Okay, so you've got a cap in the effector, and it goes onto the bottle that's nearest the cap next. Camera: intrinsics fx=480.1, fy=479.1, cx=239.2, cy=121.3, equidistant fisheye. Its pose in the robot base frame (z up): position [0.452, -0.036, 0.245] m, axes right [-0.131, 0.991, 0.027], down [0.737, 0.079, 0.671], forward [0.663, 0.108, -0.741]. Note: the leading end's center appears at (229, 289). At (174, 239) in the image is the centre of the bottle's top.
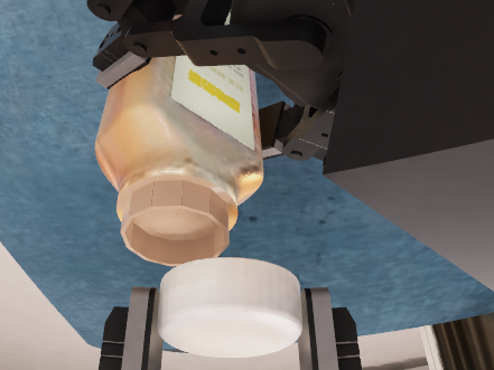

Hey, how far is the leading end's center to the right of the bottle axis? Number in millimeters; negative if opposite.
+17.2
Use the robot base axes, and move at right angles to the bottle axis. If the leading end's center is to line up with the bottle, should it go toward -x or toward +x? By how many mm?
+x, 5.3 mm
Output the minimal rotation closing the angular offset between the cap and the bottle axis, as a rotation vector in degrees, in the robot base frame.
[0, -2, 0]
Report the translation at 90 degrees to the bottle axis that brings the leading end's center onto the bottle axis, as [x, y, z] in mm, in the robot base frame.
[5.3, -17.0, 0.0]
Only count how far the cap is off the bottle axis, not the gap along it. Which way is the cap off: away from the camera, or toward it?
toward
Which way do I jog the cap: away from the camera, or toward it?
away
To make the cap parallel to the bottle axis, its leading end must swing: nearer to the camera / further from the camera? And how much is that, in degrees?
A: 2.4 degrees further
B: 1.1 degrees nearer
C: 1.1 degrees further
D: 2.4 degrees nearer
A
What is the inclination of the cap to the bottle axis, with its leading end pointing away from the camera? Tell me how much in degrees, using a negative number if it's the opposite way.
-2.4
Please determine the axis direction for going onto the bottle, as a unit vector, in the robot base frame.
[0.00, 0.00, -1.00]
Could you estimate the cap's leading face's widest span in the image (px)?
138 px
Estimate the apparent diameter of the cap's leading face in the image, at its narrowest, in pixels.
60 px
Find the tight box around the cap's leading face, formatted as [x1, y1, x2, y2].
[160, 255, 299, 315]
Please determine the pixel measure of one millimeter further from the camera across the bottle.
1.7
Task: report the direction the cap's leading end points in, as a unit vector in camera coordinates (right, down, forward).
[-0.01, -0.70, 0.71]
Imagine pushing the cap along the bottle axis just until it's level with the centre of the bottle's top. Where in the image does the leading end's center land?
(228, 233)
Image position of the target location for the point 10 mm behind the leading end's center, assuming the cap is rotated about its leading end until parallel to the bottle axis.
(230, 319)
